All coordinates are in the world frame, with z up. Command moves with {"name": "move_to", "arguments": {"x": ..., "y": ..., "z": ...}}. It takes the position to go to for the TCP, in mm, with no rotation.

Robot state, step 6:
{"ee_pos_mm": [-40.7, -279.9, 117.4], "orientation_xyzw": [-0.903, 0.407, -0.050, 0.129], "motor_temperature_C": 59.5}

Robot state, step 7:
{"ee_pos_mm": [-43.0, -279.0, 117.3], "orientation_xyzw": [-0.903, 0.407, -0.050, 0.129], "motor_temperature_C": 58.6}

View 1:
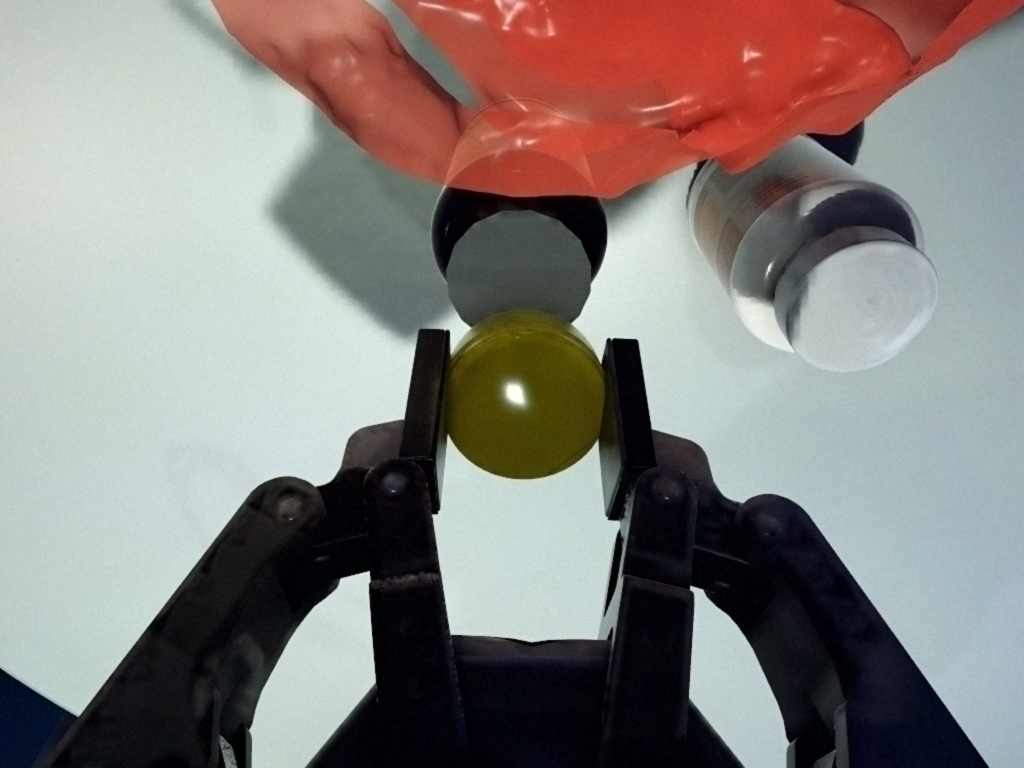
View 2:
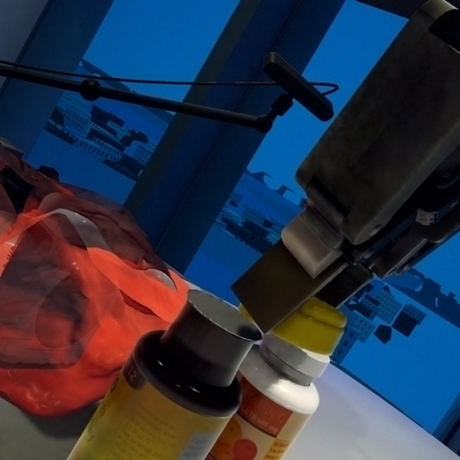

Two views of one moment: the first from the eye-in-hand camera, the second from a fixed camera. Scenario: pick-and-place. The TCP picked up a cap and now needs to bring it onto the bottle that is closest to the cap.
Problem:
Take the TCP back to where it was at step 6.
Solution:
{"name": "move_to", "arguments": {"x": -40.7, "y": -279.9, "z": 117.4}}
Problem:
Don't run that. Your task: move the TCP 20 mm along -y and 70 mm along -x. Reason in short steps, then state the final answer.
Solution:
Now at [-43.0, -279.0, 117.3]
Move by [-70.0, -20.0, 0.0]
x: -43.0 - 70.0 = -113.0
y: -279.0 - 20.0 = -299.0
z: 117.3 + 0.0 = 117.3
Answer: {"name": "move_to", "arguments": {"x": -113.0, "y": -299.0, "z": 117.3}}
